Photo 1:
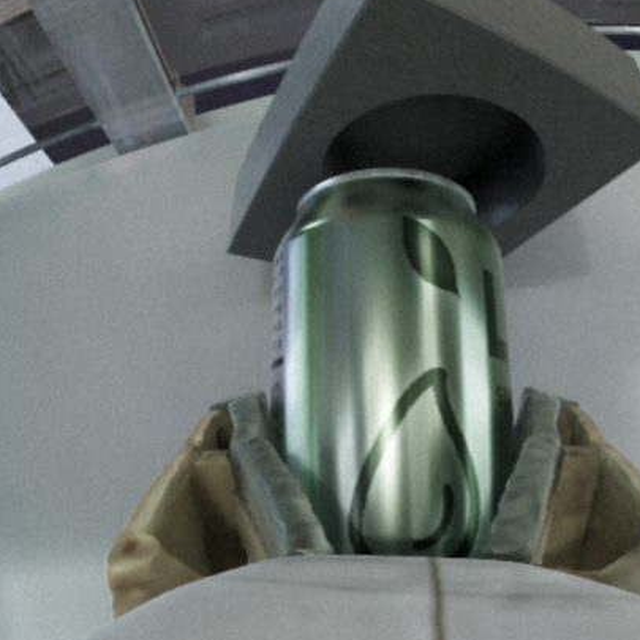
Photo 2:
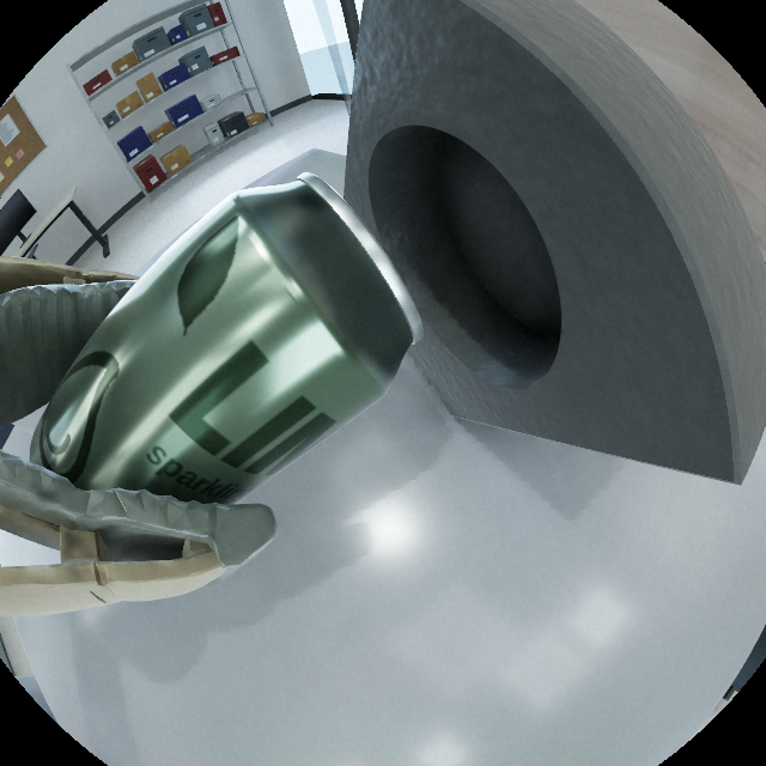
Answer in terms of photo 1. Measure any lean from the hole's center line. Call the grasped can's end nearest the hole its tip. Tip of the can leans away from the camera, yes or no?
No

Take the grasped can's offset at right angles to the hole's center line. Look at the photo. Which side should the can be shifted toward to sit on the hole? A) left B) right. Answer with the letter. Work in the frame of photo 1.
B

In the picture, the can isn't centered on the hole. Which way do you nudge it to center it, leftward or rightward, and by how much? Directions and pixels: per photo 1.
Rightward, 16 mm

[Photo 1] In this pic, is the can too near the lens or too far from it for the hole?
Too near

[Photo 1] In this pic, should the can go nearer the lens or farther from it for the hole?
Farther
